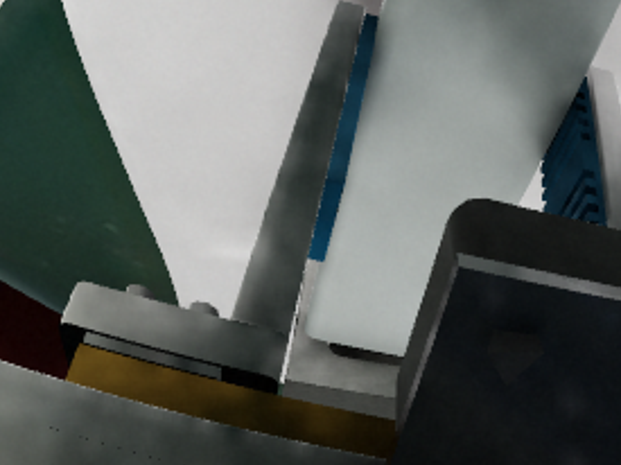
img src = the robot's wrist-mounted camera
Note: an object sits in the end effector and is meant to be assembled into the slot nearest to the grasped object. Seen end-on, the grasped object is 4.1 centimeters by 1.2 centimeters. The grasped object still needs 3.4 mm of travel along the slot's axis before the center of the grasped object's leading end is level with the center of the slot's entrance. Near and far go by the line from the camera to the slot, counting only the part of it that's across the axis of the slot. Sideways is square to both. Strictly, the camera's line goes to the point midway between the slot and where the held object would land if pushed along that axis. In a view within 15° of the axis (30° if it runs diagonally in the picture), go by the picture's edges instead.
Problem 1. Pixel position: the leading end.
(371, 332)

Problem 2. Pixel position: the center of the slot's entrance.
(397, 346)

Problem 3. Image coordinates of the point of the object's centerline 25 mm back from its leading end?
(389, 289)

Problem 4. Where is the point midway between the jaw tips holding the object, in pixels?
(464, 80)

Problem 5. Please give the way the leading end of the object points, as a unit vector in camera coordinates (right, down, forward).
[-0.19, 0.66, 0.72]

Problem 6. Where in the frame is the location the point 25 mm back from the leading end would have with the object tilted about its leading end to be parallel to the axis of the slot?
(386, 295)

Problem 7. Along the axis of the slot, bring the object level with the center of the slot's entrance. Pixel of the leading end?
(370, 337)

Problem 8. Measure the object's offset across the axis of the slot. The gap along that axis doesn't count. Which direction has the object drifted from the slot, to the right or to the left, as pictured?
It has drifted to the left.

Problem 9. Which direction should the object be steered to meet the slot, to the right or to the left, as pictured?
It should be steered to the right.

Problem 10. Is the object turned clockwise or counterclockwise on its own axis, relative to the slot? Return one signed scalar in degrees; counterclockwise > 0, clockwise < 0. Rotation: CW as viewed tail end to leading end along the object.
-1.3

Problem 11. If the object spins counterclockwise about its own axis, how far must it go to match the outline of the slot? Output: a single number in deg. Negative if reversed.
1.3

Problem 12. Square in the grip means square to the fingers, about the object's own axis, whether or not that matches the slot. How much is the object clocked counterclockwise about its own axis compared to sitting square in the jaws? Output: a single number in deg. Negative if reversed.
0.5

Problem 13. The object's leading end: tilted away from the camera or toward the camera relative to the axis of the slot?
toward

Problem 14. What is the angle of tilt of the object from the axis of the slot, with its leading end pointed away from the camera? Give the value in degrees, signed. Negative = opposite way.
-5.0

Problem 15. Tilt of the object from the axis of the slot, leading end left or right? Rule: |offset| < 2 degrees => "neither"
neither
